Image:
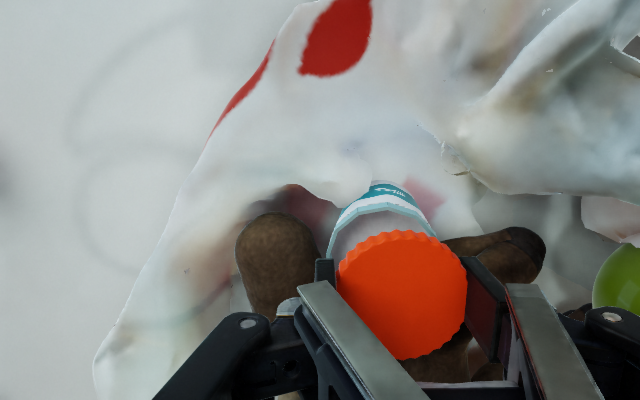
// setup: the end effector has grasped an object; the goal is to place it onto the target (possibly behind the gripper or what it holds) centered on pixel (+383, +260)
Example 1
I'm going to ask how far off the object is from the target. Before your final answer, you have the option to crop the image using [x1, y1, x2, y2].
[310, 180, 530, 400]
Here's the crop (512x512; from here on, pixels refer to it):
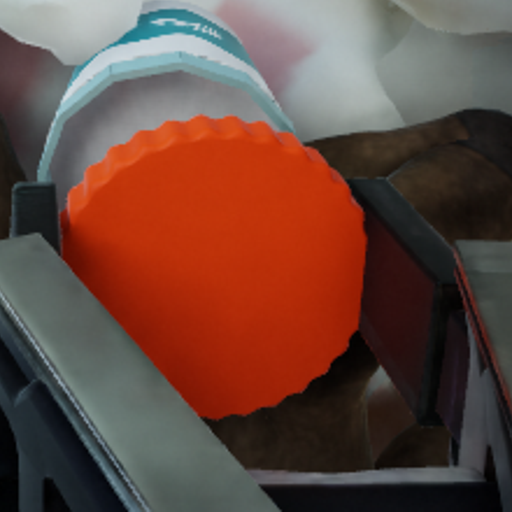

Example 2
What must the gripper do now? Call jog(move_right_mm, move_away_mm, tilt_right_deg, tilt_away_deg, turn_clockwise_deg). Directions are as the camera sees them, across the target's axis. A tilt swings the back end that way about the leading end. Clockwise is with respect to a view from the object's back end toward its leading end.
jog(-4.6, -9.0, -7, 2, 0)

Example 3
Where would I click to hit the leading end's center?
[204, 259]

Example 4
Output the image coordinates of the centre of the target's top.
[169, 187]

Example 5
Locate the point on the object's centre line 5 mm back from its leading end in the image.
[209, 274]

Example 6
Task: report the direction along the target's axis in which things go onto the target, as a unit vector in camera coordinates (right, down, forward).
[0.11, -0.32, 0.94]

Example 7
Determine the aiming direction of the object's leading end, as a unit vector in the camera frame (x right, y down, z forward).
[-0.01, -0.28, 0.96]

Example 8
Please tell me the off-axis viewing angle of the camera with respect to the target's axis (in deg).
27

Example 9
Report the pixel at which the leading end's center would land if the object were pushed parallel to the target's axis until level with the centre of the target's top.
[200, 232]

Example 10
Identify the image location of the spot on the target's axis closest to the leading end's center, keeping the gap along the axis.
[171, 212]
